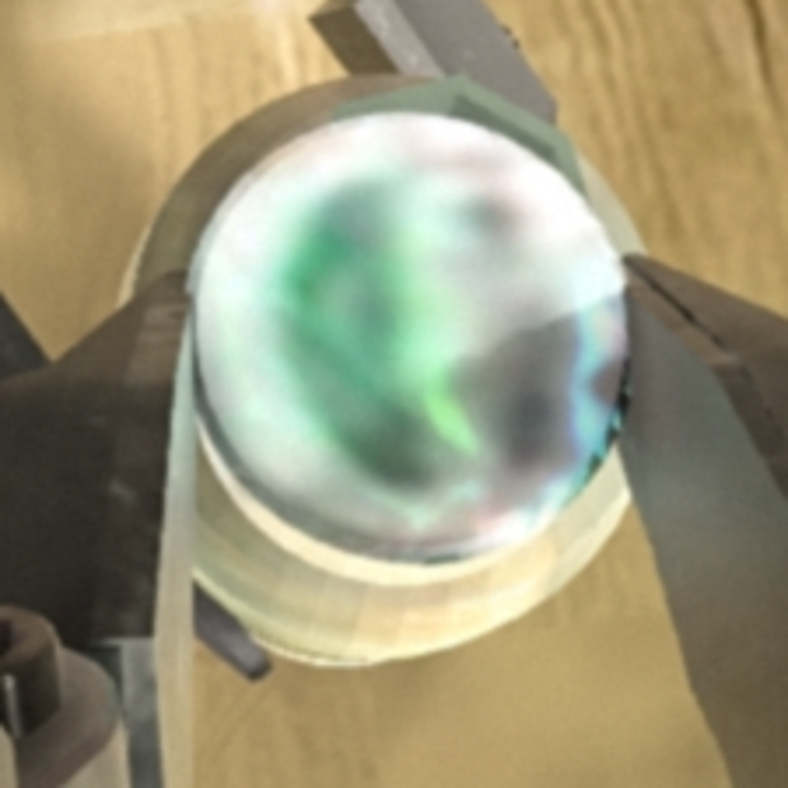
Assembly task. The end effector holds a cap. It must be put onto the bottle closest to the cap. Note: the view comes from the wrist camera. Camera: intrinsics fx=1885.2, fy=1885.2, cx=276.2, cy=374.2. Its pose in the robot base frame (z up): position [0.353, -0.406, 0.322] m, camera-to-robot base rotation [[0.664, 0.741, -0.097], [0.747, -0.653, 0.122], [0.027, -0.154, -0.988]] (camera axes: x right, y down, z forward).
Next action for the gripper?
Tilt the cap's upper end 3° down in the image, pivoting on its lower end. Move the cap 4 mm right and 12 mm up in the image. Then push it straight on.
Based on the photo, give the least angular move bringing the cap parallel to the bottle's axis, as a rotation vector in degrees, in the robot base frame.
[1, 3, 0]
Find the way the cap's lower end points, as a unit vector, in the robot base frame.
[0.05, -0.02, -1.00]
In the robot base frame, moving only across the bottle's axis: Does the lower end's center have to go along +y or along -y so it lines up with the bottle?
+y
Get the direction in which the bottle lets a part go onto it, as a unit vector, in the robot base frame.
[0.00, 0.00, -1.00]
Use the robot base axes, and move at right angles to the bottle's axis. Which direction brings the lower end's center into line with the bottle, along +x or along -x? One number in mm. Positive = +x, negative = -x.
-6
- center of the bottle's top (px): (440, 232)
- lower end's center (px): (397, 376)
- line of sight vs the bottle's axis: 15°
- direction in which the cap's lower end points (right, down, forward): [0.00, 0.21, 0.98]
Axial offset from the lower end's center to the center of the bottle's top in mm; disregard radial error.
Hard to tell when looking along the axis: probably 0 to 15 mm. A look from the side would help.
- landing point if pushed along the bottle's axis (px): (392, 384)
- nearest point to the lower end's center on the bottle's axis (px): (446, 220)
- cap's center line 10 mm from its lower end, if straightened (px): (410, 353)
